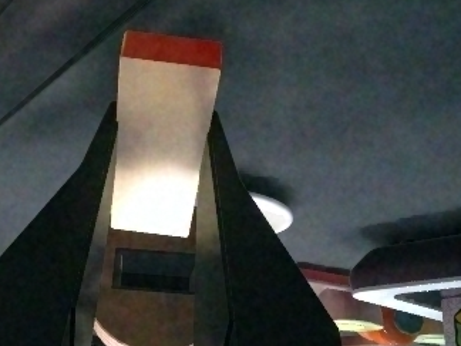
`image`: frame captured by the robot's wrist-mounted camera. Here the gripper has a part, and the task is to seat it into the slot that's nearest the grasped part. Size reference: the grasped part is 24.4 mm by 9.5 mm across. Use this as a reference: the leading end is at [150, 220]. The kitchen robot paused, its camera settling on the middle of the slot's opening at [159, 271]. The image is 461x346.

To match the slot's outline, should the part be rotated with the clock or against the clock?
against
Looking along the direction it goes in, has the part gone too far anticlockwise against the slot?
No
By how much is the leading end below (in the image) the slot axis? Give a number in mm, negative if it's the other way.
-10.5
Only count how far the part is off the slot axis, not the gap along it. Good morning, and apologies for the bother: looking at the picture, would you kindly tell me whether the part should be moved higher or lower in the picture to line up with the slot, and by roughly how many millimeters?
Lower, by 10.5 mm
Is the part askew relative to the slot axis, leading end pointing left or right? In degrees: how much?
left, 1.4°
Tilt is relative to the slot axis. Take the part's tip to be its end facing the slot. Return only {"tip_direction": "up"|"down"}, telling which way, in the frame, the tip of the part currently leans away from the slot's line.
{"tip_direction": "down"}
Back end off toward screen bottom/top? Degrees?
Toward screen top, 18.2°
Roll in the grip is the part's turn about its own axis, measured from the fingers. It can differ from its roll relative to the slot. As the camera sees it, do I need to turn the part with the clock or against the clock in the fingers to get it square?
against
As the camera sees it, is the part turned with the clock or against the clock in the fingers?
with
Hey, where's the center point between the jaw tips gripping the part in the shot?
[166, 123]
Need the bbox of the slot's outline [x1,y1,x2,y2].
[118, 250, 199, 292]
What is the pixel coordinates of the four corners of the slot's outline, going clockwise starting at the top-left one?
[122, 250], [199, 256], [197, 292], [118, 286]
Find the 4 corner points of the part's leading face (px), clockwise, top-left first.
[114, 203], [190, 212], [188, 237], [110, 228]
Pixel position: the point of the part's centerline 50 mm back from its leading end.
[163, 116]
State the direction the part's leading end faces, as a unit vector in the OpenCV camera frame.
[-0.10, 0.68, 0.72]
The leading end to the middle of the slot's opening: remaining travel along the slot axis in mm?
Can't tell exactly when looking along the axis: roughly 24 to 51 mm. A side view would settle it.
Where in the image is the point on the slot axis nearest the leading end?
[164, 253]
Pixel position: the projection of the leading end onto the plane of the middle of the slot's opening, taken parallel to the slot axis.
[147, 240]
